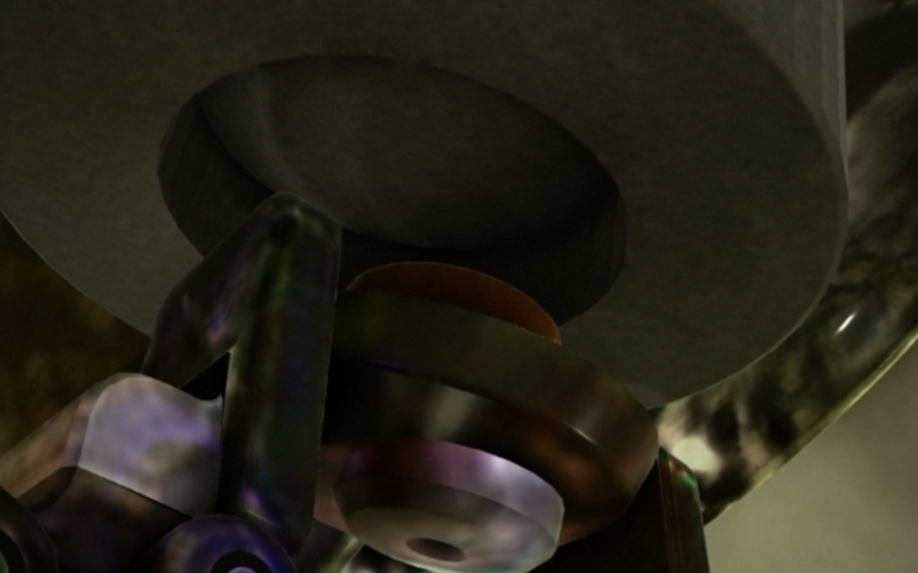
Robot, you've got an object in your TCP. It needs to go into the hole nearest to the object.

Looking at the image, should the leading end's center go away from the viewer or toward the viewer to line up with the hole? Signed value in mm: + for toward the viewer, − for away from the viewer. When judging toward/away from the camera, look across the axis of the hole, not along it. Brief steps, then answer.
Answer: Leading end at (454, 314), hole at (391, 221)
Gap along the axis ≈ 7.7 mm
Pushed straight in, it lands at (465, 257)
Its miss has a component of 20.8 px away from the viewer
Scale that way ≈ 5.11 px/mm
Offset = 20.8 / 5.11 = 4.1 mm
Final answer: 4.1
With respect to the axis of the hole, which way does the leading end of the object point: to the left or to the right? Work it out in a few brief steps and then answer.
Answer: Leading end at (454, 314)
20 mm back along its center line: (410, 484)
If it were straight, that would be at (424, 480)
The difference has a component of 12.9 px to the left
At about 9.87 px/mm, that's 12.9 / 9.87 = 1.3 mm
Its tail end leans asin(1.3 / 20) = 4° that way, so its leading end points to the right
Final answer: right
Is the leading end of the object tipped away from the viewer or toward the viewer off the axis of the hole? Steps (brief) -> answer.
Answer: Leading end at (454, 314)
20 mm back along its center line: (410, 484)
If it were straight, that would be at (424, 480)
The difference has a component of 7.7 px away from the viewer
At about 4.16 px/mm, that's 7.7 / 4.16 = 1.9 mm
Its tail end leans asin(1.9 / 20) = 5° that way, so its leading end points toward the viewer
Final answer: toward
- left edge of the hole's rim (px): (157, 173)
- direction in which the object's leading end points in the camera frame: [0.22, -0.83, 0.50]
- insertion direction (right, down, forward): [0.15, -0.80, 0.58]
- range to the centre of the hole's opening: 14.4 cm
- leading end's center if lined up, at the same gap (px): (378, 278)
